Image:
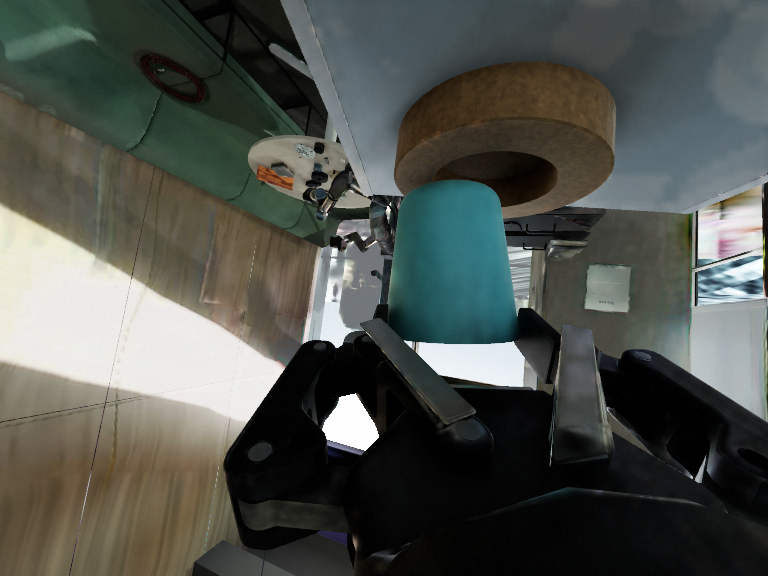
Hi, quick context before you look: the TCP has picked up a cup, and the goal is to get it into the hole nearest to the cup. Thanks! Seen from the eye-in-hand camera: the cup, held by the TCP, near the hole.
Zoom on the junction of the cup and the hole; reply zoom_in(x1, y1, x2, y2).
zoom_in(270, 20, 660, 410)
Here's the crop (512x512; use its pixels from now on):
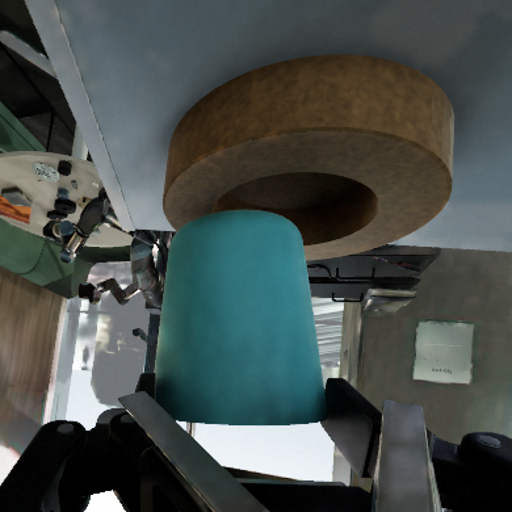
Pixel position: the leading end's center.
(233, 228)
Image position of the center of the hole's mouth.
(289, 216)
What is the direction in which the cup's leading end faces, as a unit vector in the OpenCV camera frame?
[0.00, -1.00, 0.05]
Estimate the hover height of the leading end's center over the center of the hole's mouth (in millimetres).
4
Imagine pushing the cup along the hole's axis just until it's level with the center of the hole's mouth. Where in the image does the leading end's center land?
(234, 219)
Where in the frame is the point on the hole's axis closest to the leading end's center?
(289, 225)
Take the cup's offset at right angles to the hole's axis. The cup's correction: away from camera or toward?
Toward the camera.
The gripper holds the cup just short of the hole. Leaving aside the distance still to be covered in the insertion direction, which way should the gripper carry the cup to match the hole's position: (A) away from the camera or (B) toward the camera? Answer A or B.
B
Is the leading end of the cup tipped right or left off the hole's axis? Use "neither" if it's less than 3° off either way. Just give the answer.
Left
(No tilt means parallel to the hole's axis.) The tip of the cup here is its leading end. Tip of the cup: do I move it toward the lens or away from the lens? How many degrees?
Away from the lens, 5°
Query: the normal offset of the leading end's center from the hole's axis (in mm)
24
